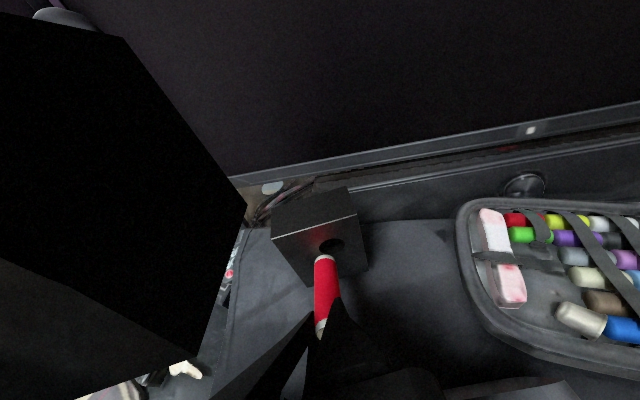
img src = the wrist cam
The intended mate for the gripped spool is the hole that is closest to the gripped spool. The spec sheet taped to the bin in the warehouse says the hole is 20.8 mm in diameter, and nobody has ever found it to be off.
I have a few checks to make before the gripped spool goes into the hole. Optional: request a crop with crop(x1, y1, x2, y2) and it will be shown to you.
crop(250, 210, 370, 330)
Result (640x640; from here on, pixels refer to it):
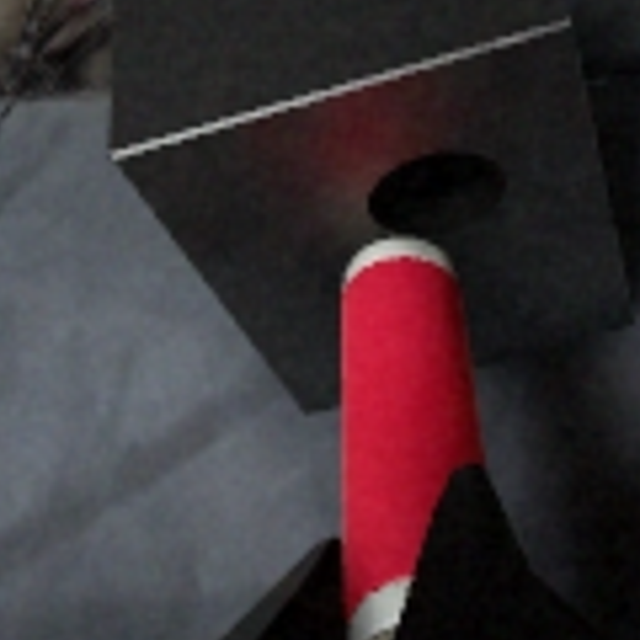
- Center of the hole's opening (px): (437, 195)
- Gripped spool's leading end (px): (399, 278)
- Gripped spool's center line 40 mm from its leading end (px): (418, 516)
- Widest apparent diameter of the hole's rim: 141 px
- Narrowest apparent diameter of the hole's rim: 80 px
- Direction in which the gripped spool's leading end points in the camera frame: [-0.03, -0.45, 0.89]
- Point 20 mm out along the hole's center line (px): (465, 318)
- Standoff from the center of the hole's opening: 5.1 mm
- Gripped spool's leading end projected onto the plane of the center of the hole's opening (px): (394, 249)
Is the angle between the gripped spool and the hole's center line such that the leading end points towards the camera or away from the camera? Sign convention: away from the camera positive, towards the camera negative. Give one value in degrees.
17
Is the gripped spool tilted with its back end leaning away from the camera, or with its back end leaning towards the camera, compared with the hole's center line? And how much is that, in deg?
Towards, 17 deg
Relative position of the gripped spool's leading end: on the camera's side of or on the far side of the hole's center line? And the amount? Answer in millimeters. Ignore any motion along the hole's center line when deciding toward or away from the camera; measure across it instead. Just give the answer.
Far side, 12.0 mm
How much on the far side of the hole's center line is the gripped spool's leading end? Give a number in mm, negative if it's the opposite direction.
12.0
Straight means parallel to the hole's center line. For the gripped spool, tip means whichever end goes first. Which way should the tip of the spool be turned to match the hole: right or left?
Left
